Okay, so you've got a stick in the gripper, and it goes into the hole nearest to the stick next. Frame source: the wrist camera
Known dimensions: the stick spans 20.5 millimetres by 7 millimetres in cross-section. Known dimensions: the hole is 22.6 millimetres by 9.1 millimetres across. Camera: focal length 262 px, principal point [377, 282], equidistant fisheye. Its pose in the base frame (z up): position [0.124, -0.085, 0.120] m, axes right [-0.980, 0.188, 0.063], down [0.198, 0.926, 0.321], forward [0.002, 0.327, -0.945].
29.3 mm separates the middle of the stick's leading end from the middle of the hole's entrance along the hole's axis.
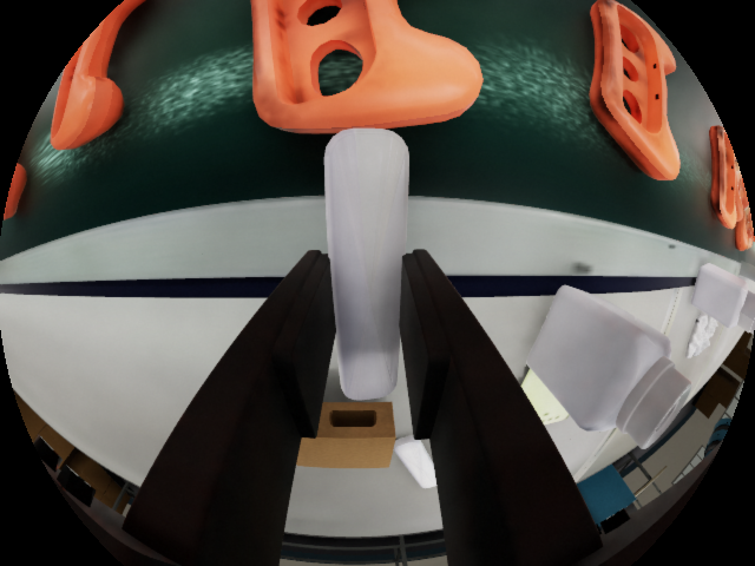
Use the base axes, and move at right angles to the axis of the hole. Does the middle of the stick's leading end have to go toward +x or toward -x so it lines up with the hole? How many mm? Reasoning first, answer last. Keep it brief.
Move to the right ≈ -7.4 mm, along [-0.98, 0.19, -0.03]
Move further from the camera ≈ 4.9 mm, along [-0.02, -0.25, -0.97]
x: -7.4 × -0.98 + 4.9 × -0.02 = 7.2 mm
So: +x, 7.2 mm

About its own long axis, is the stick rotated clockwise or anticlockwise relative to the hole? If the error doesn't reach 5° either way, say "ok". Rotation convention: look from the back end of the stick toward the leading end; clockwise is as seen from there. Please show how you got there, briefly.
Across its leading end, its midline runs from [349, 397] to [388, 392]
Matched to the hole, that would run from [349, 395] to [388, 394]
So it's rolled about 7° anticlockwise
So: Anticlockwise

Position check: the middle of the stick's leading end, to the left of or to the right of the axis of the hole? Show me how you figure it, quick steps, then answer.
Leading end at [369, 394], hole at [353, 418]
Gap along the axis ≈ 29.3 mm
Pushed straight in, it lands at [369, 426]
Its miss has a component of 15.7 px to the right
Scale that way ≈ 2.13 px/mm
Offset = 15.7 / 2.13 = 7.4 mm
So: Right

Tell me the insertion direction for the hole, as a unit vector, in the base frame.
[0.19, 0.95, -0.25]

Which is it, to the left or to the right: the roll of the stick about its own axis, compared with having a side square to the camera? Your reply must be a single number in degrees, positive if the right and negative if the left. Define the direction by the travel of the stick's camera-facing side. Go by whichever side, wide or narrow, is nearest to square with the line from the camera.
8

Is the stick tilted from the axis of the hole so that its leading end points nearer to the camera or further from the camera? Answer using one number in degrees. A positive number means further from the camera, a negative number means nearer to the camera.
-7

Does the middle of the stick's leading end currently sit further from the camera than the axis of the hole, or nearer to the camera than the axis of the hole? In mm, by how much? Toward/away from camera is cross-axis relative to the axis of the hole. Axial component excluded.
Nearer, 4.9 mm

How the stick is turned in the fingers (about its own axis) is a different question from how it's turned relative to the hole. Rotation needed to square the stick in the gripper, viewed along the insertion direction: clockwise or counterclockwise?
Clockwise
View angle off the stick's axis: 39°
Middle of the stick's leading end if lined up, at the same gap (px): [349, 385]
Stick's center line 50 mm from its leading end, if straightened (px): [369, 285]
